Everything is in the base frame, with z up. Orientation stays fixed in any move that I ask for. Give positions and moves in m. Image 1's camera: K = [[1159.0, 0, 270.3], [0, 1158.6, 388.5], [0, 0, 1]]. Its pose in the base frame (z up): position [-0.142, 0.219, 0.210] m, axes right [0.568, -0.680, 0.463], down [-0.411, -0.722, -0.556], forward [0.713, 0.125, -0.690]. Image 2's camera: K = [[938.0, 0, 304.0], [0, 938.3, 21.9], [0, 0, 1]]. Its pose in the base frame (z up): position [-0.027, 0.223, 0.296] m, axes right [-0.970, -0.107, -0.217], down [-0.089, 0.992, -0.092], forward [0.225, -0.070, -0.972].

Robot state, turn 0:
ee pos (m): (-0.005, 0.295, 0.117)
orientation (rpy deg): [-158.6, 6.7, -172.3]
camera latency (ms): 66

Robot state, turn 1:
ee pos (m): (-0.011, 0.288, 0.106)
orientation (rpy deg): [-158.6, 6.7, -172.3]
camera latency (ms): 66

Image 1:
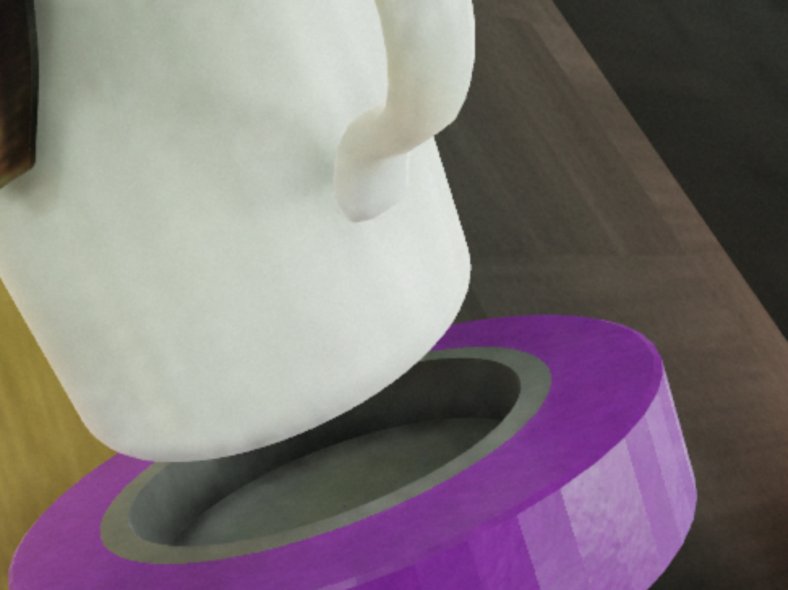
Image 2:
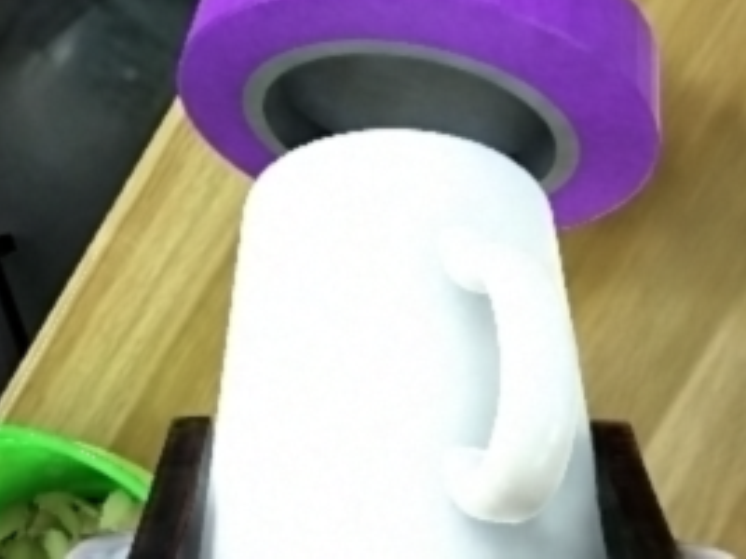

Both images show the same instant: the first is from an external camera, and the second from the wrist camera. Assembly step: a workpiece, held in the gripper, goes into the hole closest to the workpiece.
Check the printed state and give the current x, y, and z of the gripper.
(-0.011, 0.288, 0.106)
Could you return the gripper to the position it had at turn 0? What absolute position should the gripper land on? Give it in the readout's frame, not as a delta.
(-0.005, 0.295, 0.117)
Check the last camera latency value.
66 ms
